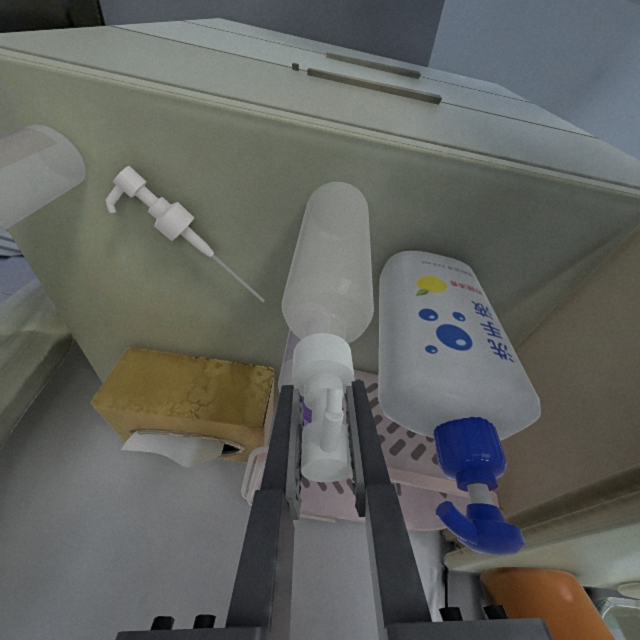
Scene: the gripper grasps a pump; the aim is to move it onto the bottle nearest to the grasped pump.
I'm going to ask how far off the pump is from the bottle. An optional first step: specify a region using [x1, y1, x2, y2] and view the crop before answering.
[170, 230, 460, 520]
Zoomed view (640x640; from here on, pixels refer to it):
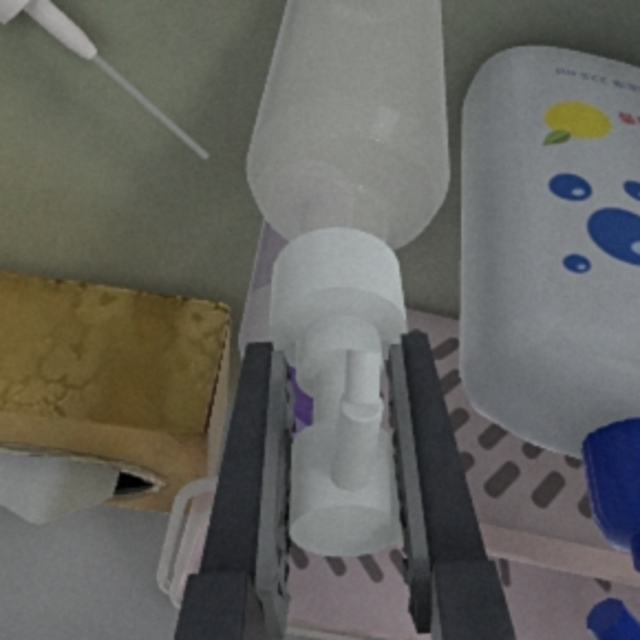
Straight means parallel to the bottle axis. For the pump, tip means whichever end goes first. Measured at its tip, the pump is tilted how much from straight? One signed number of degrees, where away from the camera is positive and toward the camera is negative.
+9°
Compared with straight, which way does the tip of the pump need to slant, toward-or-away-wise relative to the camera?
Toward the camera
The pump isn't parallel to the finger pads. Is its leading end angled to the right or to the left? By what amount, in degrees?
Left, 1°
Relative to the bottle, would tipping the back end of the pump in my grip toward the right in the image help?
No
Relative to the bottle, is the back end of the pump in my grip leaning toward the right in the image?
Yes
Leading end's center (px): (335, 273)
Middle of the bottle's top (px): (342, 220)
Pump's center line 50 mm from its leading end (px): (347, 522)
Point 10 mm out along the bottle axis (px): (339, 256)
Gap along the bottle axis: 14.1 mm
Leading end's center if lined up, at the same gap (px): (337, 272)
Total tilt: 11°
